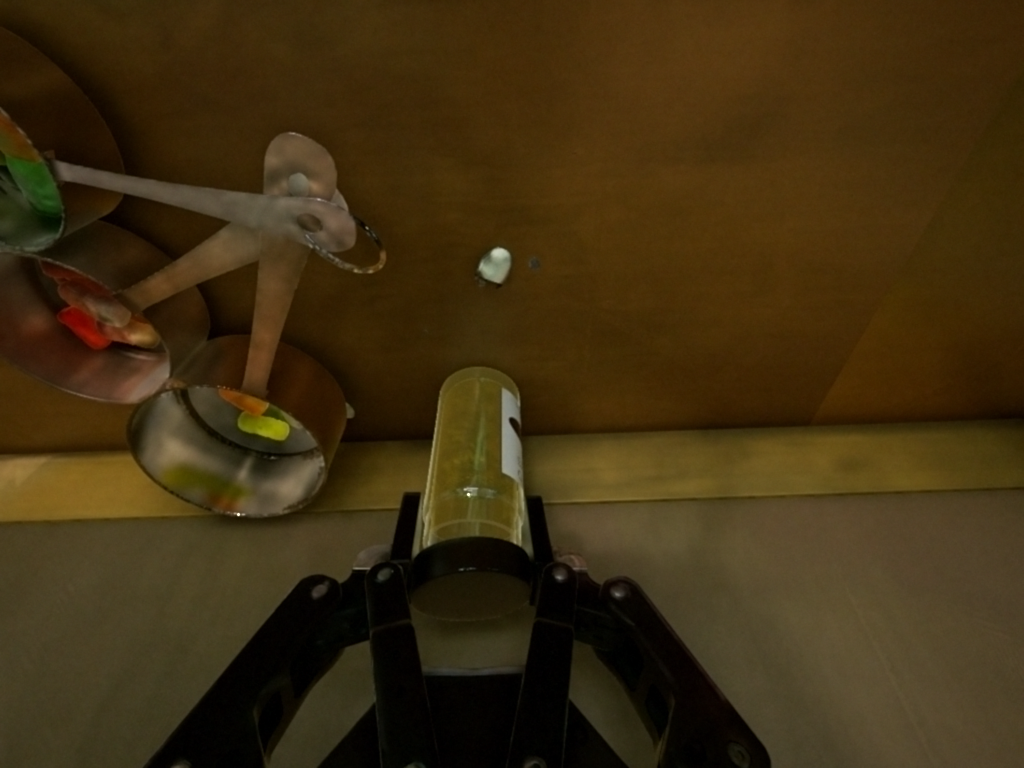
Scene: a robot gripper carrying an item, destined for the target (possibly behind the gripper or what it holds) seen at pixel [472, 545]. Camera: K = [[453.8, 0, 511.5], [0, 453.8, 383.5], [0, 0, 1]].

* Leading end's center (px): (471, 565)
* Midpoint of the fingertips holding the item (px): (472, 510)
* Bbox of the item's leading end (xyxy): [411, 535, 529, 590]
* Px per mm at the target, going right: 2.6
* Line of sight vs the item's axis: 65°
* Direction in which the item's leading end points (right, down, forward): [-0.08, -0.68, 0.73]
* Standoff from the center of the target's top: 9.2 mm
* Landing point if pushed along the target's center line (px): (472, 542)

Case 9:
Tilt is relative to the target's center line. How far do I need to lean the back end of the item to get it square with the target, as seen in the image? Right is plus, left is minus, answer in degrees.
-4°

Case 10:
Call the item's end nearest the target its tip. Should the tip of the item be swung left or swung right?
It should be swung right.

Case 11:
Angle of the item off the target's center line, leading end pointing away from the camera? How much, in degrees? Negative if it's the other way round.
-1

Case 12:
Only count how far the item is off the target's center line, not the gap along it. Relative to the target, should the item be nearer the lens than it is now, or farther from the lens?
Farther

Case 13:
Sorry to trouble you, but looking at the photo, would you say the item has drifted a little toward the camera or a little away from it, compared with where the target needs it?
toward
